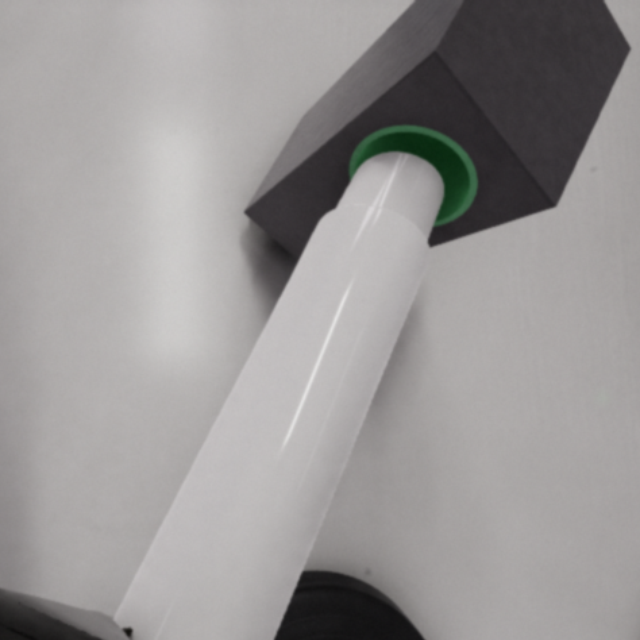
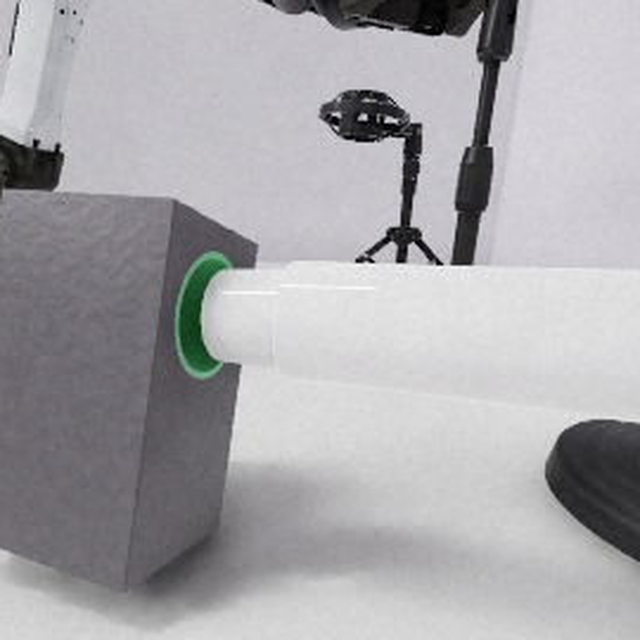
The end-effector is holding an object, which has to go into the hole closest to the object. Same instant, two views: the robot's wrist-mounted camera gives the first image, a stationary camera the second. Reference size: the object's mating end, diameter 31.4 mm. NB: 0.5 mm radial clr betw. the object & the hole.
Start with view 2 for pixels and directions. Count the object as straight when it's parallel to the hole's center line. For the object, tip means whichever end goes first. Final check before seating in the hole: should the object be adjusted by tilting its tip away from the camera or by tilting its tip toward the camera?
It should be adjusted by tilting its tip 2° away from the camera.
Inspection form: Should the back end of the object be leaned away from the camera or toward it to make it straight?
The back end should be leaned 2° toward the camera.
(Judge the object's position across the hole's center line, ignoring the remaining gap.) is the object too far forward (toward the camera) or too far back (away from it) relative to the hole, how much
too far forward, 2 mm
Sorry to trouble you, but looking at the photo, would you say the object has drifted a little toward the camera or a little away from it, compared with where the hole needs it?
toward
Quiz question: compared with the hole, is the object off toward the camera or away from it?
Toward it
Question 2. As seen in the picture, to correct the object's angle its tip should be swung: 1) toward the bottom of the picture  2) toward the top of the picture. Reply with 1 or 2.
2
